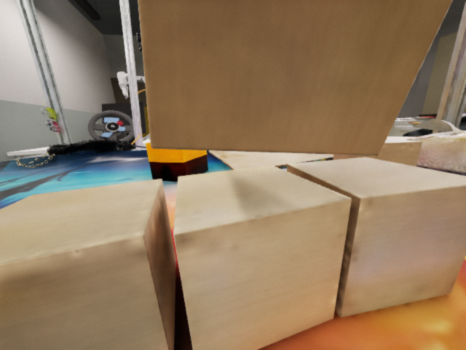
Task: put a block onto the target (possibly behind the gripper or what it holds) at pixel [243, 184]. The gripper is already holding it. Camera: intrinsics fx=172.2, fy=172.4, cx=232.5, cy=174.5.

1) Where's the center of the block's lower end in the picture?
(247, 129)
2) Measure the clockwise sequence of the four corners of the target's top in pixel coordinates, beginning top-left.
(177, 176), (272, 164), (354, 198), (171, 234)
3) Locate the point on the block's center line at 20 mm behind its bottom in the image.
(256, 67)
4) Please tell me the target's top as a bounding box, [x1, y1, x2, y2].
[171, 164, 354, 234]
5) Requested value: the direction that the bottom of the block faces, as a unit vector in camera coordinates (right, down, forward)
[-0.11, 0.91, 0.41]
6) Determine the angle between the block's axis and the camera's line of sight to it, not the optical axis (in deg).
81.0
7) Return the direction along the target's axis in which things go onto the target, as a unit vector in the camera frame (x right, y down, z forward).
[0.05, 0.96, 0.28]
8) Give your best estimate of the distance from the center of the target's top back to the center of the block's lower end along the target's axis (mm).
24.4
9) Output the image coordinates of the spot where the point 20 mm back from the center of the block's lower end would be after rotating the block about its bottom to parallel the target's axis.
(246, 69)
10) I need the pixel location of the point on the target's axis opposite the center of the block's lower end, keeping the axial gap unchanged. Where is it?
(242, 129)
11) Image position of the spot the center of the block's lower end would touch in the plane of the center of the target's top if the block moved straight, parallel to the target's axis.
(249, 190)
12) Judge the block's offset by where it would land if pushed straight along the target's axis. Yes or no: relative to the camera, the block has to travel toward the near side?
No
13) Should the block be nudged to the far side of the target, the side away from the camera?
Yes
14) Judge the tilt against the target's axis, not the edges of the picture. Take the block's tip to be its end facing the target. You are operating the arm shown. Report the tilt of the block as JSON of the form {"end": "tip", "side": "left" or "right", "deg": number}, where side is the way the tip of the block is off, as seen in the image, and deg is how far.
{"end": "tip", "side": "left", "deg": 9.7}
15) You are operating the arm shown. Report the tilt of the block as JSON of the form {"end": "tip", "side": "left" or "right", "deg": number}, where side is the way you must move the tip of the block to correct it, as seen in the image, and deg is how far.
{"end": "tip", "side": "right", "deg": 9.7}
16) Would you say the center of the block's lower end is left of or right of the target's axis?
Right
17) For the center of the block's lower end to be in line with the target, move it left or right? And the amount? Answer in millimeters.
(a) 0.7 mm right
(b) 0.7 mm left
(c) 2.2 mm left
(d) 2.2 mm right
c
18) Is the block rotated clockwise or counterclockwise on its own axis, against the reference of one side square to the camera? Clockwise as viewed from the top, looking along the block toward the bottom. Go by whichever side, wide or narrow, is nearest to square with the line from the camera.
Counterclockwise
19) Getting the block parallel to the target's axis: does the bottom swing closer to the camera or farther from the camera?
Closer
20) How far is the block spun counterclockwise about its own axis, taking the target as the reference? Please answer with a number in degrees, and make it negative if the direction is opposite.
-1.0
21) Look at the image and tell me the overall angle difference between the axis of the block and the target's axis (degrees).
12.3
